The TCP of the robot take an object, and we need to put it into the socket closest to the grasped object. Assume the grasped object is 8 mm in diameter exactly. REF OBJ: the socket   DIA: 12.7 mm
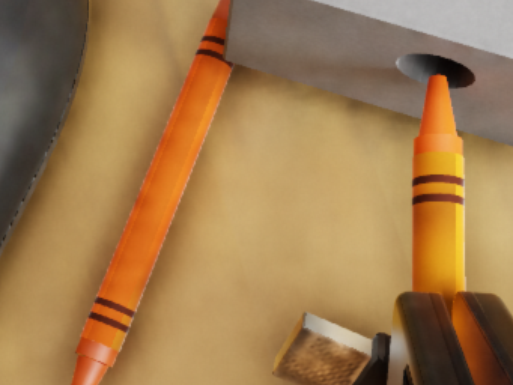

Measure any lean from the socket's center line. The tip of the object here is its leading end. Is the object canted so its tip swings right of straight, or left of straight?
Left

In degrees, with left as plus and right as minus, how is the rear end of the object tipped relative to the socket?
-14°

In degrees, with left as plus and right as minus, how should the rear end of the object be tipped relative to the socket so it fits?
+14°

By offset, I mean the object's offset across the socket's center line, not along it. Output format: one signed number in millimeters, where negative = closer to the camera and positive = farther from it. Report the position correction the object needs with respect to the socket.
-1.5
